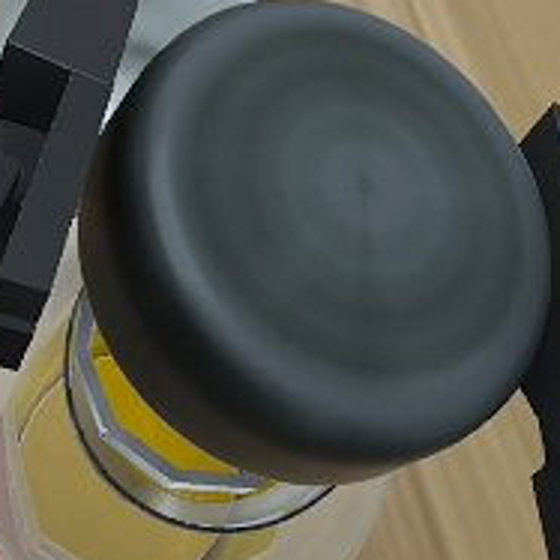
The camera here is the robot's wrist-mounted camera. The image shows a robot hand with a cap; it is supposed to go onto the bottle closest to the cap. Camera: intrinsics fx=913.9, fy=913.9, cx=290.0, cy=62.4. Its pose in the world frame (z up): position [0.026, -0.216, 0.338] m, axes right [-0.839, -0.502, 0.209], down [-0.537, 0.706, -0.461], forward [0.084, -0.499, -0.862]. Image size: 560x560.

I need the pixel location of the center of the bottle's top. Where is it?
[231, 323]
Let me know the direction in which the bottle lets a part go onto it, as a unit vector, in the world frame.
[0.00, 0.00, -1.00]
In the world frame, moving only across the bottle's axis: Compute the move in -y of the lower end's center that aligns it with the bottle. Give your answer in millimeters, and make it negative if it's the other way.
-2.4
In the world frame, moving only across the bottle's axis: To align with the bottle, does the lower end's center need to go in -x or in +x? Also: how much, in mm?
0.9 mm +x
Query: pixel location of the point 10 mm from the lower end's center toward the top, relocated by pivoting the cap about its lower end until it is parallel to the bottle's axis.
[324, 208]
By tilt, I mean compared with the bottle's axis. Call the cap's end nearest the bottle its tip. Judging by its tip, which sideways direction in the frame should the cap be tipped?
Right
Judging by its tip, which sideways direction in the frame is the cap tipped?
Left
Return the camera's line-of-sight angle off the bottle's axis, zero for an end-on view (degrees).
15
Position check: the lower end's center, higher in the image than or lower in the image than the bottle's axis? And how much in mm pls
1.6 mm higher
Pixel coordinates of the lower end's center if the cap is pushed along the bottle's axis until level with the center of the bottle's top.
[247, 311]
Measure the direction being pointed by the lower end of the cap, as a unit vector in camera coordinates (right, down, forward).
[-0.42, 0.51, 0.75]
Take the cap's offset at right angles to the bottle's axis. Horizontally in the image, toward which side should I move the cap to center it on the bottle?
The left.
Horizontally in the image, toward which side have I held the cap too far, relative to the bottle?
The right.
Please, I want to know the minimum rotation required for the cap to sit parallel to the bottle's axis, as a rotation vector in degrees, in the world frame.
[-11, 8, 0]
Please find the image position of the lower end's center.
[298, 243]
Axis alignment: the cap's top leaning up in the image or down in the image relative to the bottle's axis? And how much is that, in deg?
5 degrees up
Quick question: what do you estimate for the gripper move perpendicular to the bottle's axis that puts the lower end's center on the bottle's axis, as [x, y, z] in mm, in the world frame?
[0.9, 2.4, 0.0]
